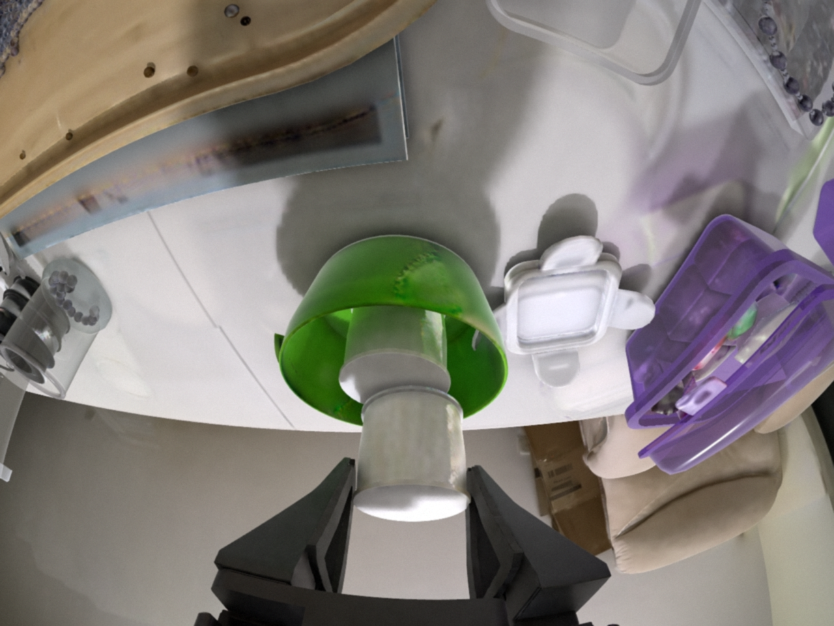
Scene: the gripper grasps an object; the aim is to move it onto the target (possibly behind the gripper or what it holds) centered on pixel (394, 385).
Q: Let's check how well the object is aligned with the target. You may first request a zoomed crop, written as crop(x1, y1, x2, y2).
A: crop(280, 300, 550, 570)
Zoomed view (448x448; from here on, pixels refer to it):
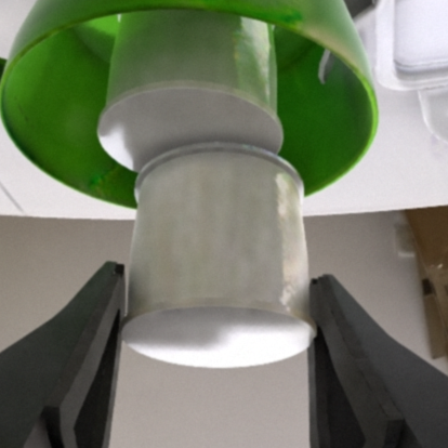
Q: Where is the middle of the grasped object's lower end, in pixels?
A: (219, 192)
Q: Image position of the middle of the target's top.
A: (189, 141)
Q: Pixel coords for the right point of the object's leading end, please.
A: (302, 193)
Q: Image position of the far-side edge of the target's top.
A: (189, 184)
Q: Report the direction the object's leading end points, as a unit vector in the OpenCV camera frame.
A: [0.00, -0.65, 0.76]
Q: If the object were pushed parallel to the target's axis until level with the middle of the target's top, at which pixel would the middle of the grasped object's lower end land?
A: (219, 180)
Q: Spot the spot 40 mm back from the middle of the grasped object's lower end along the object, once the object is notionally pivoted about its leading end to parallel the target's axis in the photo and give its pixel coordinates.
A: (217, 326)
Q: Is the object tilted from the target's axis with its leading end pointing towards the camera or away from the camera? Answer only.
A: away
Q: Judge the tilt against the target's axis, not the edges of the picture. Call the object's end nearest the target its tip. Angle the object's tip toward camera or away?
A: toward
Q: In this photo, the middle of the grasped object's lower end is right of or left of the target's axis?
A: right
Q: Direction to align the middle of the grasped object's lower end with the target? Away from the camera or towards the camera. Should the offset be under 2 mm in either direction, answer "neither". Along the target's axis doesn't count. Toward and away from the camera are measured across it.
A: towards
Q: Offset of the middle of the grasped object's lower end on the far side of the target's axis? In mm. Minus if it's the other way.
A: 21
